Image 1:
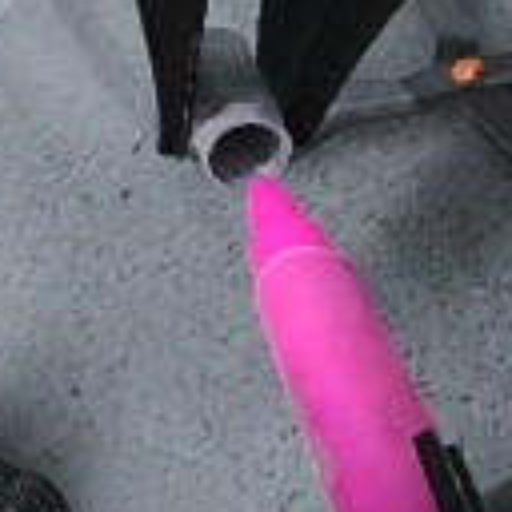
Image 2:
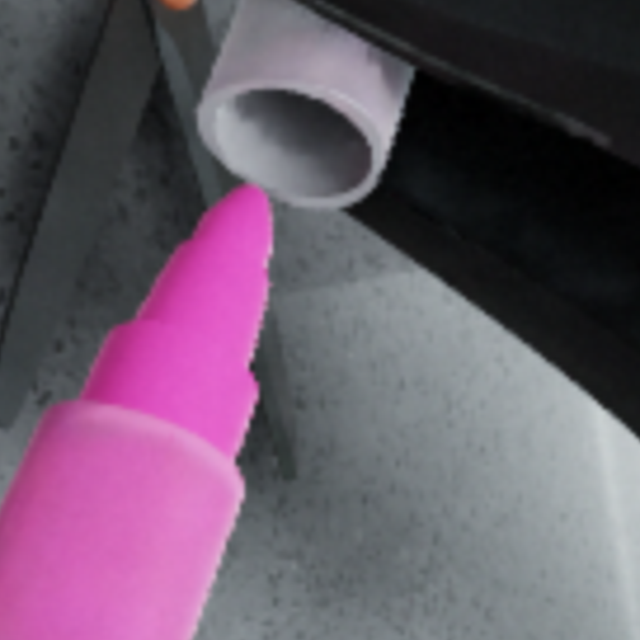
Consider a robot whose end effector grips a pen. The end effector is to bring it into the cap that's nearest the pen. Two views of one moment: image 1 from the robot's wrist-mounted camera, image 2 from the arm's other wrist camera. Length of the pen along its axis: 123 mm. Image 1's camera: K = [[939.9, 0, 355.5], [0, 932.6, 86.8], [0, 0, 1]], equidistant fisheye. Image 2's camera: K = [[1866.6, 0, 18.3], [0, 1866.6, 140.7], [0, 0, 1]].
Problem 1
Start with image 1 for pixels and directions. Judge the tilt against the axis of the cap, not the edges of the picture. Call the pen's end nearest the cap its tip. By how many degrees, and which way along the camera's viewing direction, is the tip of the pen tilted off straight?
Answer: 2° toward the camera
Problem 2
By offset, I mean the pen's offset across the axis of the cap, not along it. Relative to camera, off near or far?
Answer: Far
